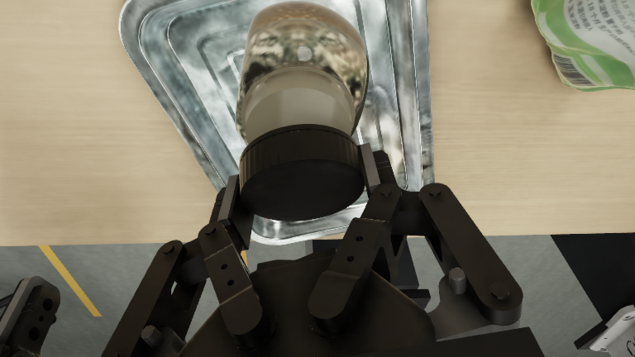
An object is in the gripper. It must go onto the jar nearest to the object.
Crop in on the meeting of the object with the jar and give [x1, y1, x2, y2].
[170, 60, 390, 280]
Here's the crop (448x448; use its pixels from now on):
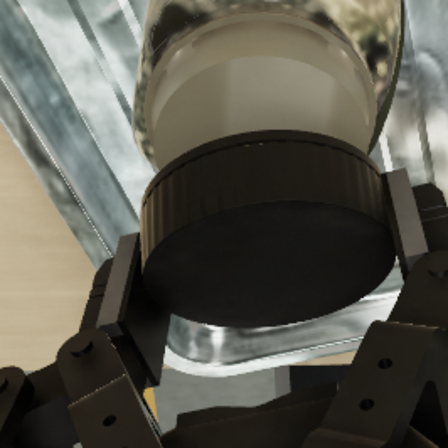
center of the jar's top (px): (262, 150)
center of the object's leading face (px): (264, 208)
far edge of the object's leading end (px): (265, 268)
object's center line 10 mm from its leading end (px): (268, 240)
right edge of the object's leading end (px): (384, 196)
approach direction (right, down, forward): [-0.06, -0.70, 0.71]
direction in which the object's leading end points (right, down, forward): [-0.13, -0.85, 0.52]
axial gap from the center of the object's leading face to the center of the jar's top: 8 mm
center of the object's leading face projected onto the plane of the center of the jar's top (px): (263, 187)
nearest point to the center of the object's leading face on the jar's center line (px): (263, 171)

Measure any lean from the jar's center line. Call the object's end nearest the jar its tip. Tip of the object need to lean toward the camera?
No

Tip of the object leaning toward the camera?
Yes

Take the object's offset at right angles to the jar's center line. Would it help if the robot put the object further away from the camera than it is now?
No

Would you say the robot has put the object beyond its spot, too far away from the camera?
Yes
